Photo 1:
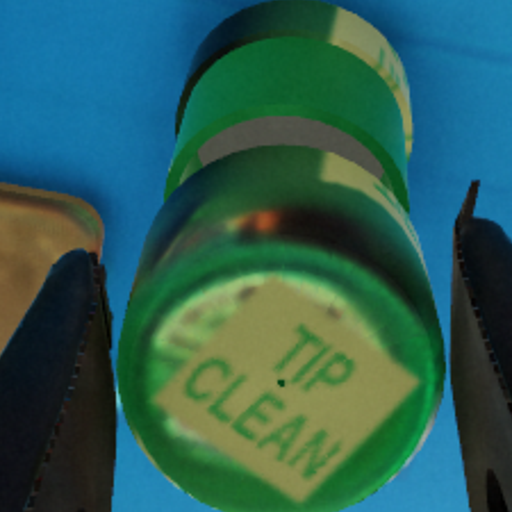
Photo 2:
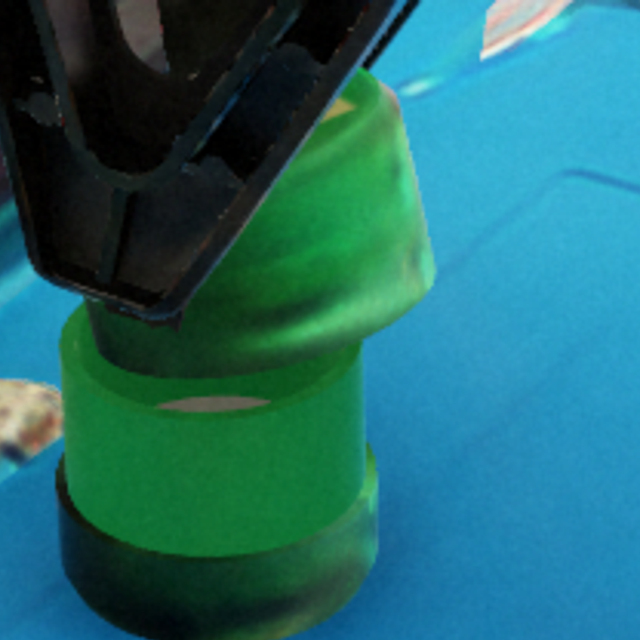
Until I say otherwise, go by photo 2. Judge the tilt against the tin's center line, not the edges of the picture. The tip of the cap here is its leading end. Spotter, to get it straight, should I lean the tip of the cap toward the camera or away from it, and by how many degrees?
Away from the camera, 9°

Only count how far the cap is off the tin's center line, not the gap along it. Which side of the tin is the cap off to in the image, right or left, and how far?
Right, 4.7 mm

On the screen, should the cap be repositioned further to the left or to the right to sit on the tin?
It should be repositioned further to the left.

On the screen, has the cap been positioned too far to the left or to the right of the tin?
It has been positioned too far to the right.

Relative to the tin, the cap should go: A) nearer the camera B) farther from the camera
B

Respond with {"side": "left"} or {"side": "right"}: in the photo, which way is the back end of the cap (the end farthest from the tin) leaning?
{"side": "left"}
